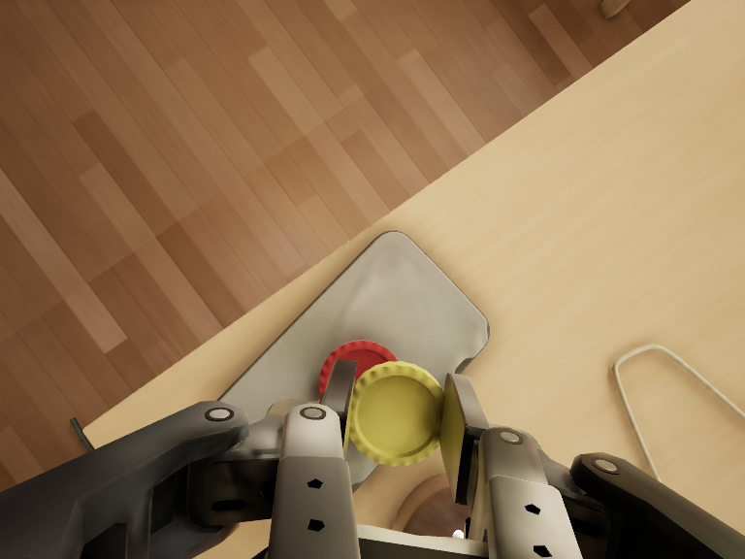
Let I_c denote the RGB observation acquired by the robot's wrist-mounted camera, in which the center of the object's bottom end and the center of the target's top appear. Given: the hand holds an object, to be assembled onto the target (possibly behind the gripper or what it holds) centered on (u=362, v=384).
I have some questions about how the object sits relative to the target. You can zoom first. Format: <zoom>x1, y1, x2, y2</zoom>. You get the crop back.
<zoom>310, 270, 560, 520</zoom>
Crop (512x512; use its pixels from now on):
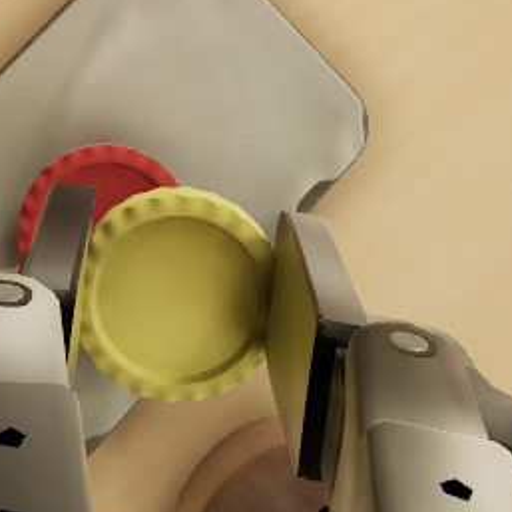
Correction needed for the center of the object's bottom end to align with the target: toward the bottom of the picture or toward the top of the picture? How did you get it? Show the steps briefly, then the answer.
Leading end at (176, 286), target at (106, 234)
Gap along the axis ≈ 25.0 mm
Pushed straight on, it lands at (155, 258)
Its miss has a component of 25.1 px toward the bottom of the picture
Scale that way ≈ 5.61 px/mm
Offset = 25.1 / 5.61 = 4.5 mm
Final answer: up
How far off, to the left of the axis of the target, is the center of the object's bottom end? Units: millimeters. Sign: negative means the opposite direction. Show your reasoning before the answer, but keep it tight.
Leading end at (176, 286), target at (106, 234)
Gap along the axis ≈ 25.0 mm
Pushed straight on, it lands at (155, 258)
Its miss has a component of 48.9 px to the right
Scale that way ≈ 5.52 px/mm
Offset = 48.9 / 5.52 = 8.9 mm
Final answer: -8.9
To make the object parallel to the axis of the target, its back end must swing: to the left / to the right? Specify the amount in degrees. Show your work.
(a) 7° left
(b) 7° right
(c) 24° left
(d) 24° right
Leading end at (176, 286)
10 mm back along its center line: (178, 311)
If it were straight, that would be at (187, 300)
The difference has a component of 8.2 px to the left
At about 6.85 px/mm, that's 8.2 / 6.85 = 1.2 mm
Its back end leans asin(1.2 / 10) = 7° that way, so its leading end points to the right
Final answer: b
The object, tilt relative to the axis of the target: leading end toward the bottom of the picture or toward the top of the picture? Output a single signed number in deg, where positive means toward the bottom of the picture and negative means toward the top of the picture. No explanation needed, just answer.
-9
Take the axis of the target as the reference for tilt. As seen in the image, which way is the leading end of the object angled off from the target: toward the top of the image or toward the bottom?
top
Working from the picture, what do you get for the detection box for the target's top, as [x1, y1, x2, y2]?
[17, 146, 193, 324]
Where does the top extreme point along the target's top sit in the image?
(106, 144)
